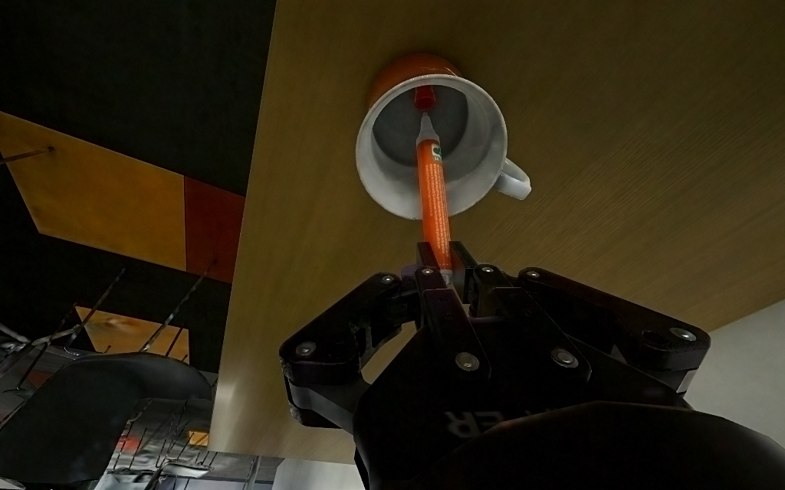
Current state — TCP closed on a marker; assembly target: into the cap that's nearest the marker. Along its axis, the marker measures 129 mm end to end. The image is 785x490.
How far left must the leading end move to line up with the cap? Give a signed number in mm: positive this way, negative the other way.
0
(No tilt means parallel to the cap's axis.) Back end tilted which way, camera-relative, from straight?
Toward the camera.
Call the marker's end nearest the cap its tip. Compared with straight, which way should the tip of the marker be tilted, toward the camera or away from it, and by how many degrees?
Toward the camera, 9.9°
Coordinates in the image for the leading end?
x=425, y=113
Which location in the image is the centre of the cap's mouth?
x=425, y=103
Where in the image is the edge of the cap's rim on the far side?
x=425, y=108
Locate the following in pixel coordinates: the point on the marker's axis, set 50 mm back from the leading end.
x=430, y=170
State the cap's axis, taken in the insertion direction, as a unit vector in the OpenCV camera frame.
[-0.04, -0.99, 0.15]
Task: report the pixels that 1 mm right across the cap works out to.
1.4
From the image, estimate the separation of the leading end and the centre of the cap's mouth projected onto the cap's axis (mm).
7 mm
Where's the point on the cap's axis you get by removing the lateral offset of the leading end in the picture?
x=425, y=111
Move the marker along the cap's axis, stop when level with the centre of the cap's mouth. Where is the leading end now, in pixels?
x=424, y=105
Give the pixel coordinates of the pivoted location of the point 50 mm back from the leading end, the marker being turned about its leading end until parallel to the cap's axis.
x=428, y=176
